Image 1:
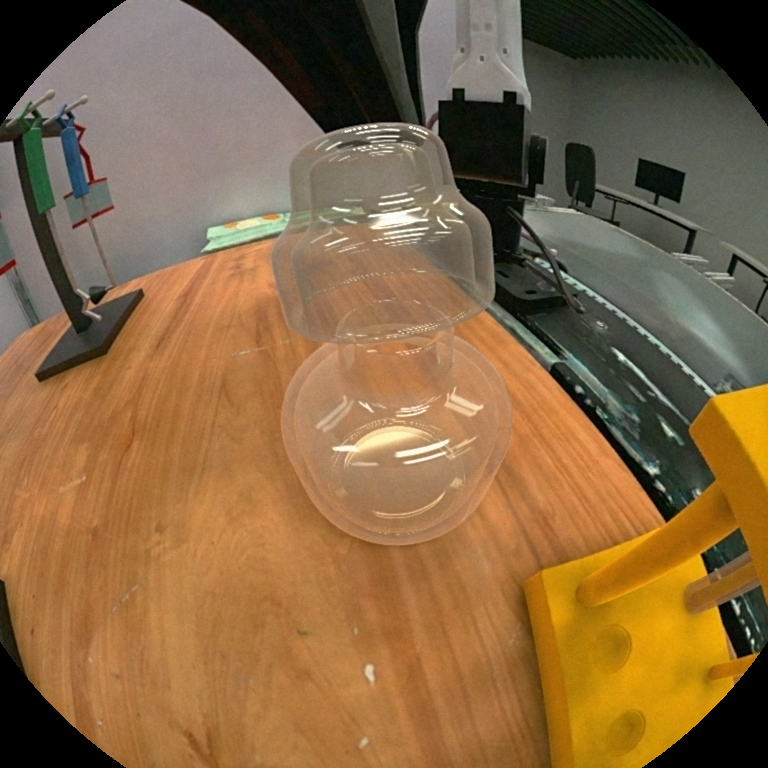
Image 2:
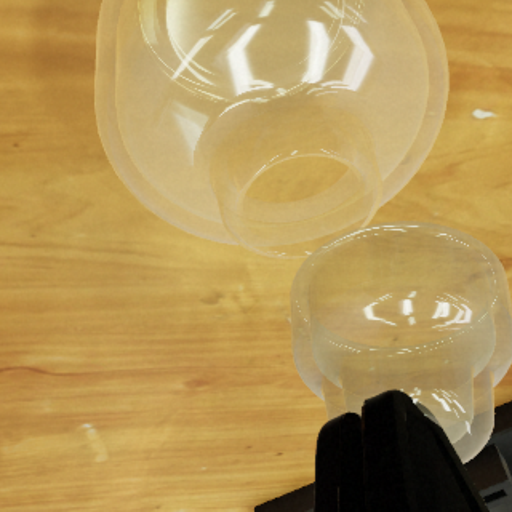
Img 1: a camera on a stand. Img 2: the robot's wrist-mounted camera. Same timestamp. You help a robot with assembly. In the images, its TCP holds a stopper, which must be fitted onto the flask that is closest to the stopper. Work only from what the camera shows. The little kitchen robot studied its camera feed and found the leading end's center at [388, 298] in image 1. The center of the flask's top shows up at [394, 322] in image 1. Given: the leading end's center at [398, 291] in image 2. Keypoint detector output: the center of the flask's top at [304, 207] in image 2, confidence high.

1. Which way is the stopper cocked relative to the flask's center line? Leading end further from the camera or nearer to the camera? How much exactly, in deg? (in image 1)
nearer, 9 degrees
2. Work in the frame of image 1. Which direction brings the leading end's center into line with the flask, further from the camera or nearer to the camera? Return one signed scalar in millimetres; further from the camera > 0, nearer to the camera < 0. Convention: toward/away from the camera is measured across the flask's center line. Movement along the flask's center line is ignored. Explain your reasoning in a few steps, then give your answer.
Image 1: leading end at [388, 298], flask at [394, 322]
Image 2: leading end at [398, 291], flask at [304, 207]
Let g be the gap along the axis, d the offset away from image 1's camera, and s the offset to the right in image 1
s ≈ -1.2 mm
In image 1 it looks 4.5 mm out along the axis: 0.85 g + 0.52 d = 4.5
In image 2 it looks 18.9 mm out along the axis: 0.72 g - 0.43 d - 0.55 s = 18.9
Solving: g = 15.4 mm, d = -16.6 mm
Final answer: 16.6
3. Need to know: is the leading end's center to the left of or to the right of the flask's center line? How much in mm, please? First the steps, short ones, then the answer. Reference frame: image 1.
Leading end at [388, 298], flask at [394, 322]
Gap along the axis ≈ 15.4 mm
Pushed straight on, it lands at [390, 362]
Its miss has a component of 4.9 px to the left
Scale that way ≈ 4.24 px/mm
Offset = 4.9 / 4.24 = 1.2 mm
Final answer: left, 1.2 mm
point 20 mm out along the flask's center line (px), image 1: [393, 247]
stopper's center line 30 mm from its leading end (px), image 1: [363, 137]
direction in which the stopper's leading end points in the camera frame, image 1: [0.14, 0.82, 0.55]
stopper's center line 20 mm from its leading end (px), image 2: [407, 389]
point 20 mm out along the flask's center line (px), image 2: [326, 290]
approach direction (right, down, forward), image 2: [-0.20, -0.63, 0.75]
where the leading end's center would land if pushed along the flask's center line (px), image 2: [377, 230]
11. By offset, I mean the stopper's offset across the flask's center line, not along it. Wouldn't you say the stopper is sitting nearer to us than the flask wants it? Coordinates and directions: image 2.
No
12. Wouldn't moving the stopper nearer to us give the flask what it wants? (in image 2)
Yes
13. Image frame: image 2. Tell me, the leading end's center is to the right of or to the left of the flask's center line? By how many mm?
right, 11.9 mm
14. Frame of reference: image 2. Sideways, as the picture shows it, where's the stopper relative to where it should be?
Too far right
